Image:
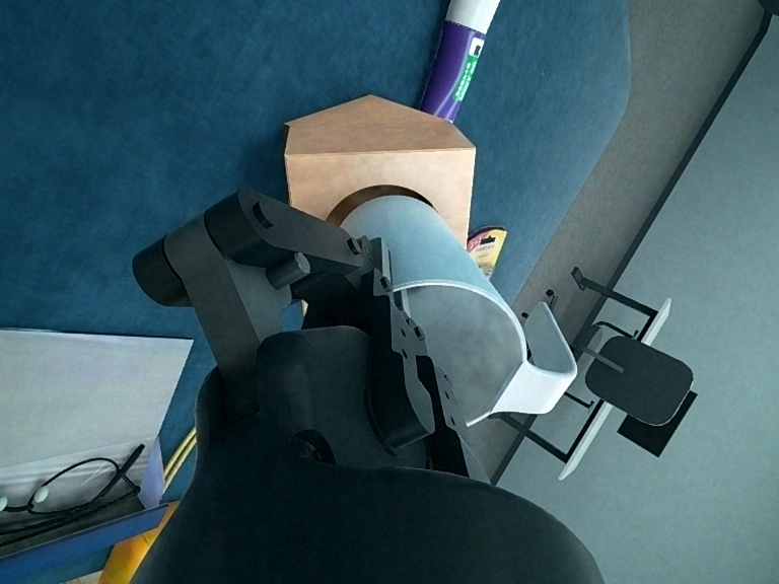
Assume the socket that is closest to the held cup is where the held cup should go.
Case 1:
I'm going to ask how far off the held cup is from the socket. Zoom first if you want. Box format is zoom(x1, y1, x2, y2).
zoom(300, 120, 580, 400)
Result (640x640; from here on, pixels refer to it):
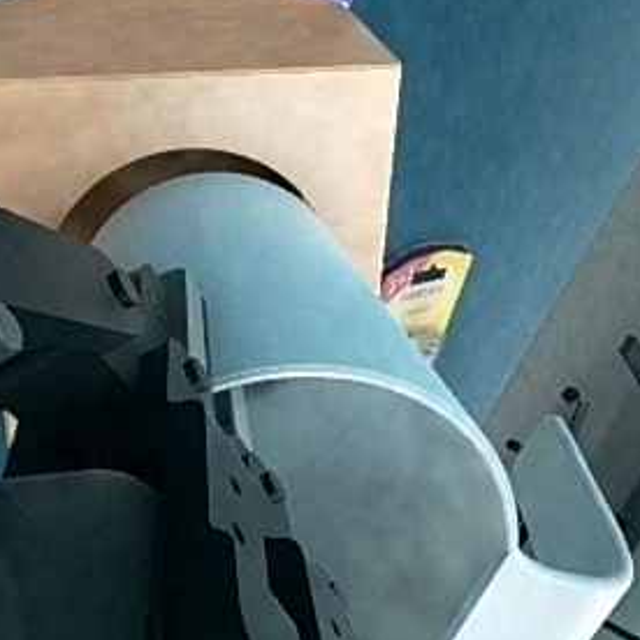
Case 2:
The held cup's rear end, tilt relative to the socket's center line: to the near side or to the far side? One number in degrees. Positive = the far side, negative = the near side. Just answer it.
0
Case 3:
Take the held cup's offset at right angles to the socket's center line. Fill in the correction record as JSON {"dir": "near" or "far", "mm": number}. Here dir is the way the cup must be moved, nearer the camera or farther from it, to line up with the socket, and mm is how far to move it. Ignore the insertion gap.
{"dir": "near", "mm": 3}
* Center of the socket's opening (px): [189, 286]
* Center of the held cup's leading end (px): [209, 295]
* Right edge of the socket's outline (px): [329, 249]
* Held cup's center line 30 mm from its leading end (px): [225, 356]
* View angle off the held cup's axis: 28 degrees
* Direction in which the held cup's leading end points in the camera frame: [-0.12, -0.53, 0.84]
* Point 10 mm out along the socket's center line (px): [194, 305]
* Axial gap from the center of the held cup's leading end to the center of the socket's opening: 1 mm
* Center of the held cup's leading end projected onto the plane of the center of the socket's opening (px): [209, 294]
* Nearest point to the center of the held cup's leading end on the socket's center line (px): [190, 287]
